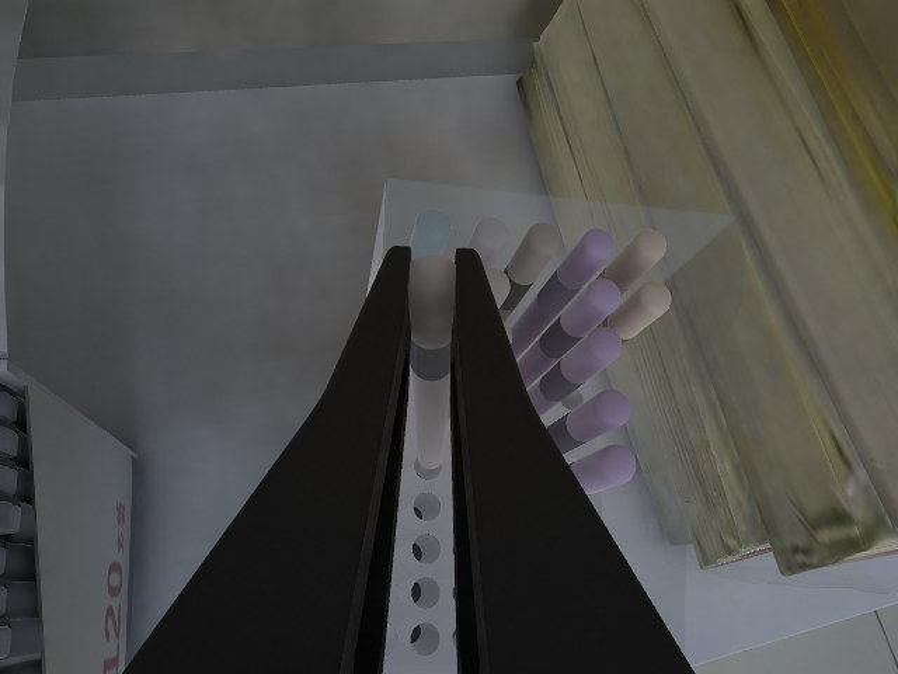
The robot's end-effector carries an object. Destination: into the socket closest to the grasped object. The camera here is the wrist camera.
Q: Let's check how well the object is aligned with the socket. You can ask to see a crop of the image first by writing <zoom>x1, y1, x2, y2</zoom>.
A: <zoom>350, 370, 500, 520</zoom>
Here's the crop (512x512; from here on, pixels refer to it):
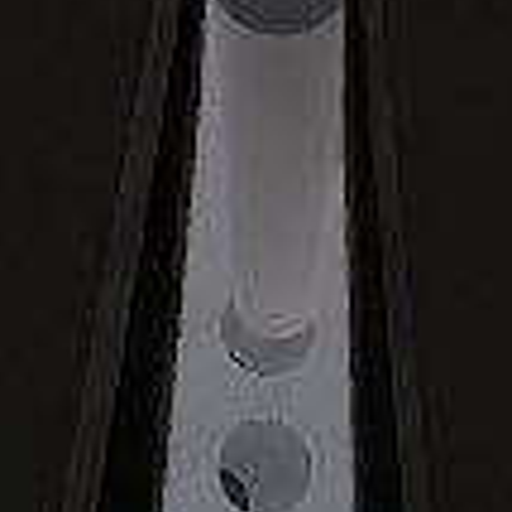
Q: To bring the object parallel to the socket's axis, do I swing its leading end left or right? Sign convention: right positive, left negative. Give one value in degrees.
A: -9
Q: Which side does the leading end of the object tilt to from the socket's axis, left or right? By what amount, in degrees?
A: right, 9°
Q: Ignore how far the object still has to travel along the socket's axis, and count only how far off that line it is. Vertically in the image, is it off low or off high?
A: High
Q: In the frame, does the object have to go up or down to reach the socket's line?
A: It has to go down in the frame.
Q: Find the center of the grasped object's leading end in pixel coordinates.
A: [277, 299]
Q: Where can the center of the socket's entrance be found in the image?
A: [267, 327]
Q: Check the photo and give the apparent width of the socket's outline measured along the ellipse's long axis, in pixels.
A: 97 px
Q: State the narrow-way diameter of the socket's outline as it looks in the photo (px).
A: 92 px
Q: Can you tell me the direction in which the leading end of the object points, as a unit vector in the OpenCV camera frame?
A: [-0.03, 0.37, 0.93]
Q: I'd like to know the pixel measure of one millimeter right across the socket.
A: 9.7
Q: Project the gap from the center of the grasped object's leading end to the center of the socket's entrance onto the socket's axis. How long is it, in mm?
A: Hard to tell from nearly end-on: about 0 to 22 mm. A side view would help.
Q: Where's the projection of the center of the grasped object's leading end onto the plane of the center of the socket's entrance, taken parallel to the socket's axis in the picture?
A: [265, 312]
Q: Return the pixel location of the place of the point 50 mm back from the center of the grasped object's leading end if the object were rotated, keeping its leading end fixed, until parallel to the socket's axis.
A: [376, 183]
